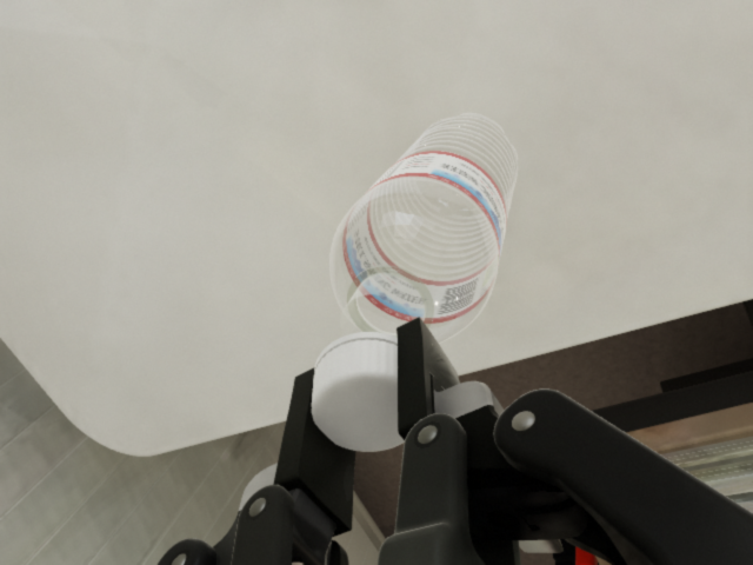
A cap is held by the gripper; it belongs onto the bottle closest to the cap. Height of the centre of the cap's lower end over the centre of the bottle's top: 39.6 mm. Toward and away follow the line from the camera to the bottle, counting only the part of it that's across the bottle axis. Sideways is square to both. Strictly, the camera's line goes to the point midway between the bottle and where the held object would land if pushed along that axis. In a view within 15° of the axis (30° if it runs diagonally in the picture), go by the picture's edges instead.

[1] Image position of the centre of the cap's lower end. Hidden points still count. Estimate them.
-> [368, 373]

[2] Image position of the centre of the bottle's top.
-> [389, 307]

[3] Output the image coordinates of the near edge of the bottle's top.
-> [407, 272]

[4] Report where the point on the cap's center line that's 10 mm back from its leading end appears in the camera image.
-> [368, 401]

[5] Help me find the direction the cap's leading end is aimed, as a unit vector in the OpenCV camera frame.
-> [-0.02, -0.55, 0.83]

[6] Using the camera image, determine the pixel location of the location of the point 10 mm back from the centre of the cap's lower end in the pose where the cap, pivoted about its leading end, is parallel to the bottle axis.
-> [356, 397]

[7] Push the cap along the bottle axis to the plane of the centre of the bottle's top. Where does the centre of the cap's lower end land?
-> [404, 301]

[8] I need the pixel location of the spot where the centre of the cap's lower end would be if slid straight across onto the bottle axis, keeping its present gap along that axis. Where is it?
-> [350, 379]

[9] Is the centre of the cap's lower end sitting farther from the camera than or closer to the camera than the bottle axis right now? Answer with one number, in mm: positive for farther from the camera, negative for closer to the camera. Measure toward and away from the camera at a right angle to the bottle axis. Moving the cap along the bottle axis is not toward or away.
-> -4.8

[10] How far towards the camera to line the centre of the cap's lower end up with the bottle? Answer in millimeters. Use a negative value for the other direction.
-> -4.8

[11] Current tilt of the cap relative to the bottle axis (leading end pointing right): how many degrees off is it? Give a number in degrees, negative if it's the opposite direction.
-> -18

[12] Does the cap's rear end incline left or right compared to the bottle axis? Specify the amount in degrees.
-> 18° right
